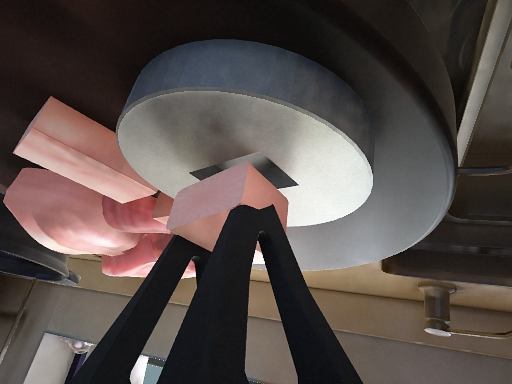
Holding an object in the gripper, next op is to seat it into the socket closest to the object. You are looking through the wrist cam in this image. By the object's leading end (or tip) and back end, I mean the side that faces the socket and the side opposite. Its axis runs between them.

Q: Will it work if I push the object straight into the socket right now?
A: No. Swing the object's back end 10° to the far side, pivoting on its leading end. Shift the object 2.7 mm right. Then slide it straight in.

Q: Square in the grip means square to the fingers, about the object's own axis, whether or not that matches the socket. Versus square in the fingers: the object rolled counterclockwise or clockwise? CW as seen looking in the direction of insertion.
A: Clockwise
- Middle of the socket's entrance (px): [241, 178]
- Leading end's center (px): [231, 192]
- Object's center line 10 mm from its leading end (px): [226, 214]
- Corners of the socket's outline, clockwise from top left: [186, 171], [260, 151], [299, 185], [227, 198]
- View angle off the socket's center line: 63°
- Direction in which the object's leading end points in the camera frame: [0.13, -0.81, 0.58]
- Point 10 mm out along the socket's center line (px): [236, 200]
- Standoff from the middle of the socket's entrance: 7.5 mm
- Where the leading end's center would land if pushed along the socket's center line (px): [235, 176]
